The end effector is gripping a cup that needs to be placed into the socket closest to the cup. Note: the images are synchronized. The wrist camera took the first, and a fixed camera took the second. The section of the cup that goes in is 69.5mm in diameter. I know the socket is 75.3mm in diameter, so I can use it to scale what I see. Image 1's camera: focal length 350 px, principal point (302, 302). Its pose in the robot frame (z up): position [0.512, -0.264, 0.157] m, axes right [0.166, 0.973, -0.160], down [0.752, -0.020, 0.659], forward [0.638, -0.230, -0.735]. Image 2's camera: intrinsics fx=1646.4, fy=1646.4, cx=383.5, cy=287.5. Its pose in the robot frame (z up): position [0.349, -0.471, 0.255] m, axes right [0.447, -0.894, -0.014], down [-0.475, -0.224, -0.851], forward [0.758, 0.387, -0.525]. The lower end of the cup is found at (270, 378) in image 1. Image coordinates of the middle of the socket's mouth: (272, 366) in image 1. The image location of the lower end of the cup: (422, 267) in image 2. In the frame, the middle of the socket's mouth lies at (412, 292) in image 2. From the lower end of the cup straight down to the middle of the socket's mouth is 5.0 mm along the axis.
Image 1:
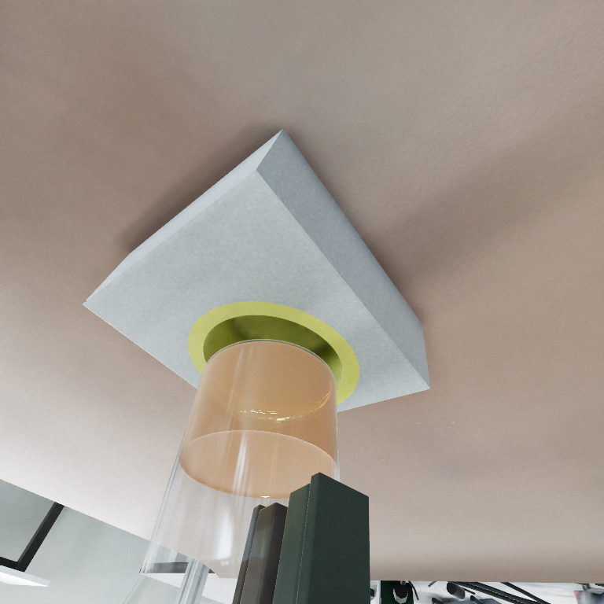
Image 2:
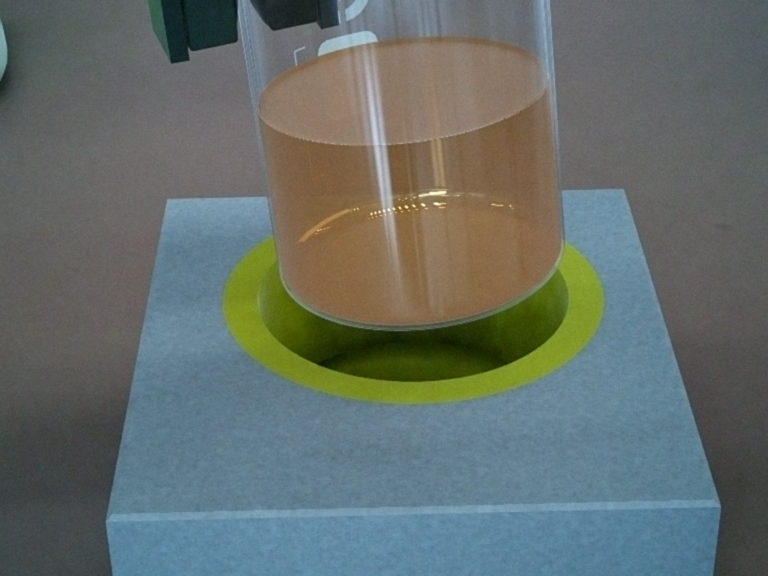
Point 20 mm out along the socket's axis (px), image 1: (262, 398)
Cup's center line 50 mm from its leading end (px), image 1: (257, 477)
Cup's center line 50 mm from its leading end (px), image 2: (401, 73)
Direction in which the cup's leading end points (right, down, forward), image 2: [0.11, 0.88, 0.46]
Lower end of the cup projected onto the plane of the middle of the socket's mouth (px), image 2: (422, 285)
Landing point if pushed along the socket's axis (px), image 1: (272, 371)
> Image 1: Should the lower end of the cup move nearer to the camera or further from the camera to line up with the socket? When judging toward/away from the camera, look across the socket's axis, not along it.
Nearer
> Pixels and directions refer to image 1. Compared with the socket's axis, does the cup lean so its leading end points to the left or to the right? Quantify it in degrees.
Left, 7°
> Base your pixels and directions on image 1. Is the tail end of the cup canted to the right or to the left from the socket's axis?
Right
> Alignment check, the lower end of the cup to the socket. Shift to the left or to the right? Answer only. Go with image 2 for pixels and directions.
Left
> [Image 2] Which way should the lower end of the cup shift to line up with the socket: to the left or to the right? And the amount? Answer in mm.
Left, 2.5 mm
